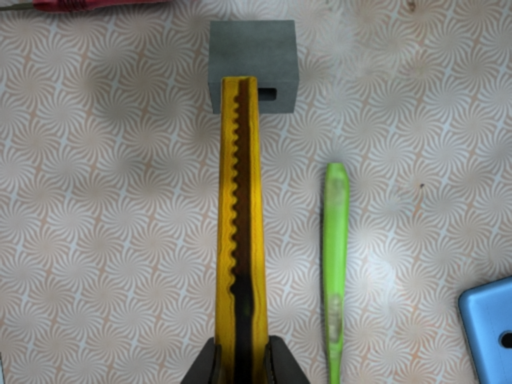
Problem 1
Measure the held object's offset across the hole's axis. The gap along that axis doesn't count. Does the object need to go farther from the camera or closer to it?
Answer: Farther from the camera, by 12.1 mm.

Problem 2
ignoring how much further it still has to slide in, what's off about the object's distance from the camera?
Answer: it's too close

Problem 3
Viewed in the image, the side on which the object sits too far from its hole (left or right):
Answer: Left

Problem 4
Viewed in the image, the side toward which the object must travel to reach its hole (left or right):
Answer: Right

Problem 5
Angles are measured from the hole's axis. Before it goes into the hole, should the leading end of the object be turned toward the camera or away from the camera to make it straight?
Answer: toward
